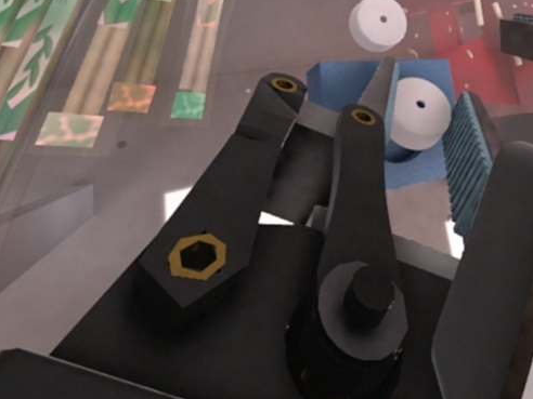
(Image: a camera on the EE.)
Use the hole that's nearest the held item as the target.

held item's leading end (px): (411, 118)
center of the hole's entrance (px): (398, 122)
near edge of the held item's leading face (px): (381, 124)
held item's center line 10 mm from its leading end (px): (419, 105)
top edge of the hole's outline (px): (391, 85)
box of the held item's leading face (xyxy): [379, 89, 442, 149]
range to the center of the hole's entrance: 17.1 cm
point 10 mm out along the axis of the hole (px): (409, 120)
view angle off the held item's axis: 38 degrees
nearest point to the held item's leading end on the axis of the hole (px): (405, 121)
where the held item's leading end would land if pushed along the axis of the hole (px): (404, 119)
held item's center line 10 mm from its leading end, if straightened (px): (423, 115)
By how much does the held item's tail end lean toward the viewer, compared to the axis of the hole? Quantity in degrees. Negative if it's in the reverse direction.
0
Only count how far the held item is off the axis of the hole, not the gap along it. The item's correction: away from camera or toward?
Toward the camera.
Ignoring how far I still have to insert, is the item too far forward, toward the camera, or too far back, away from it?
It's too far back.
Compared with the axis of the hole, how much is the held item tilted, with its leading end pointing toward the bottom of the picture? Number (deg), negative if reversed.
25
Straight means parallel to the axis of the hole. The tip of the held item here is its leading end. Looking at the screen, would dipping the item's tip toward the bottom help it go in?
No
